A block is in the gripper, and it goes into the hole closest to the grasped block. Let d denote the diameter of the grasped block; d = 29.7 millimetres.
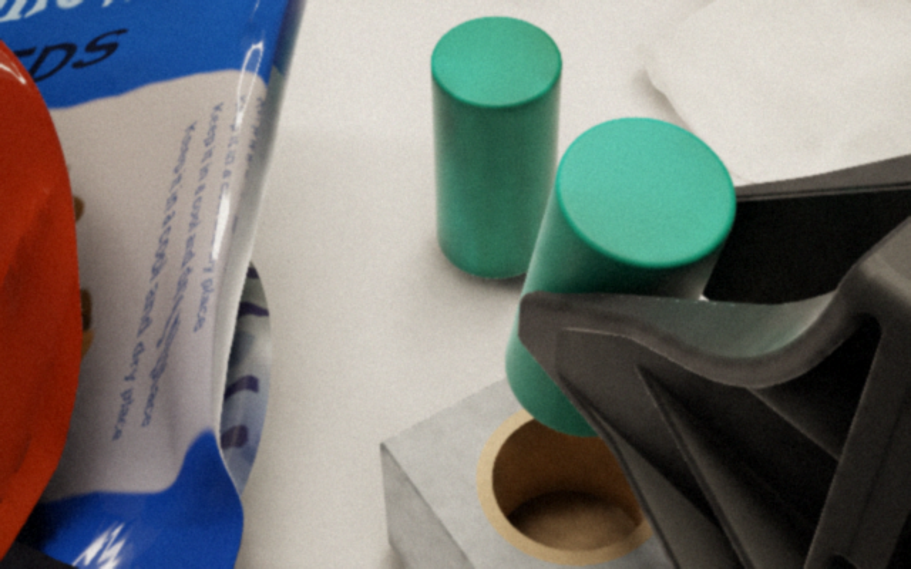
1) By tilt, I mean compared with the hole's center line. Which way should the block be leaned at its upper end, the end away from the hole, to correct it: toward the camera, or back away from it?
Back away from it
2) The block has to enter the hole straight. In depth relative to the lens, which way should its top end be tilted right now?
Away from the lens
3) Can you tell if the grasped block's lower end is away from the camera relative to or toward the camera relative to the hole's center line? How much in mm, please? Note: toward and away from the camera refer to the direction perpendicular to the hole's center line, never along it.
7.2 mm away
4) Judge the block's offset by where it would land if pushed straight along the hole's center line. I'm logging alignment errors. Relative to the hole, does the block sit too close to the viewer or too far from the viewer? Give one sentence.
It sits too far from the viewer.
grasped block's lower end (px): (581, 368)
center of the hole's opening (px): (574, 478)
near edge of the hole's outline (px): (569, 551)
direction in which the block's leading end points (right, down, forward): [-0.11, 0.52, 0.85]
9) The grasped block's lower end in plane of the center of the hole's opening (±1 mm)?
no
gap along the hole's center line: 27.2 mm
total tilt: 10 deg
